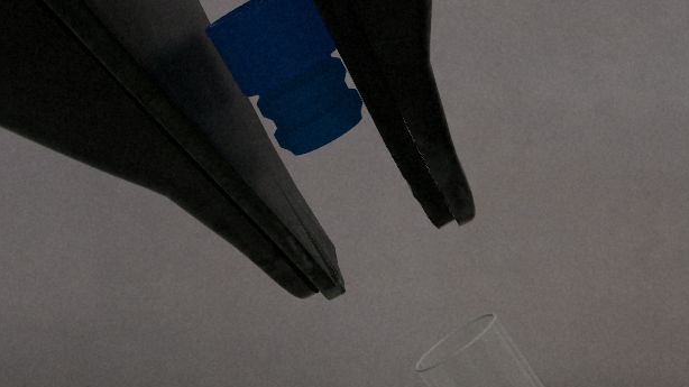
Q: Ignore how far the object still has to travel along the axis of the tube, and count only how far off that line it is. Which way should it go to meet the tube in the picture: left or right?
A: Left

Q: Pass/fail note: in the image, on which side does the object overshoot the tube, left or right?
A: Right

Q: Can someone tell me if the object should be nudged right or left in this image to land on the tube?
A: It should be nudged left.

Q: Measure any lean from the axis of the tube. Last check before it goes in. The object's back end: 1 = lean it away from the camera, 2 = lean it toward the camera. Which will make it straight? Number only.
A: 1

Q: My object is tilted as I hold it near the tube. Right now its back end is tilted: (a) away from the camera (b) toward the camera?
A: b

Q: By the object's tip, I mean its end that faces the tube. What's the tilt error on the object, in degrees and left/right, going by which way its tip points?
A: 6° left

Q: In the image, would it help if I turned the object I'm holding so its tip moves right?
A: Yes

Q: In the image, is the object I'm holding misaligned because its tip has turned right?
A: No
